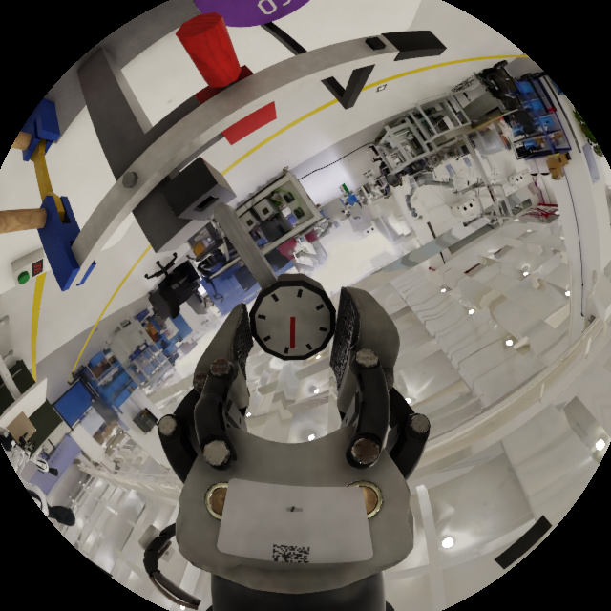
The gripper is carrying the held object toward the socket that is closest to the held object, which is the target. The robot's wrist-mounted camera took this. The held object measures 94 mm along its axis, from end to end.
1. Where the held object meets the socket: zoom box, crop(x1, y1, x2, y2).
crop(160, 160, 280, 280)
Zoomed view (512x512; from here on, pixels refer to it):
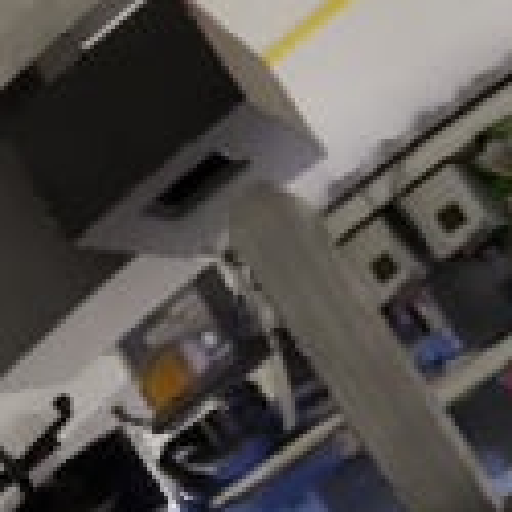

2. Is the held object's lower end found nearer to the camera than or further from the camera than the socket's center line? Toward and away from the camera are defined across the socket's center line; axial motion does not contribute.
Nearer

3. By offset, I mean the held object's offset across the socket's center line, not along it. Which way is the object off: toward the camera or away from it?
Toward the camera, 9 mm.
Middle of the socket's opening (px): (195, 186)
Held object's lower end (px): (251, 192)
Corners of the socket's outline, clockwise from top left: (141, 211), (216, 150), (247, 164), (177, 219)
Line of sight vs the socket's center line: 71°
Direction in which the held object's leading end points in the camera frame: [-0.53, -0.80, -0.28]
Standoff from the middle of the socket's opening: 8 mm
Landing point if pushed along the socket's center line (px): (219, 143)
